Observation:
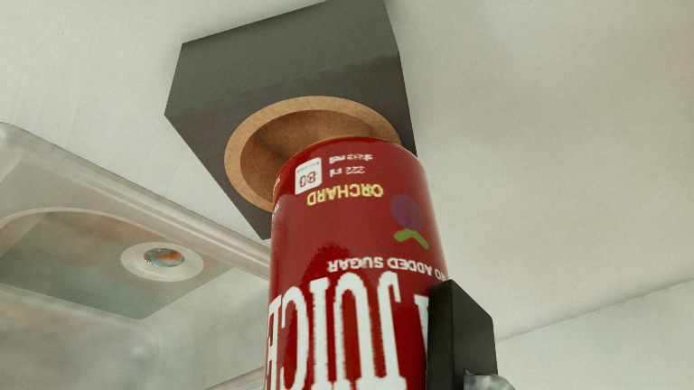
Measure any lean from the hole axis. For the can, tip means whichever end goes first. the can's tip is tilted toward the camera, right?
yes
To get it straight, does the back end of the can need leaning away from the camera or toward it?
Toward the camera
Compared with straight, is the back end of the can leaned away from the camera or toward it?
Away from the camera
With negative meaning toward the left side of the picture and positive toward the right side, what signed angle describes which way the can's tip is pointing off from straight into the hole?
+2°
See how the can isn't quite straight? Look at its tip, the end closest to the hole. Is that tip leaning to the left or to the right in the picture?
Right
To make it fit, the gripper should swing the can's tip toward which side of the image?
Left
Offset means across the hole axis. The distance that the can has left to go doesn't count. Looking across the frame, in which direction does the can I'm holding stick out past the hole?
To the right.
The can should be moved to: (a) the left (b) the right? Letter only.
a
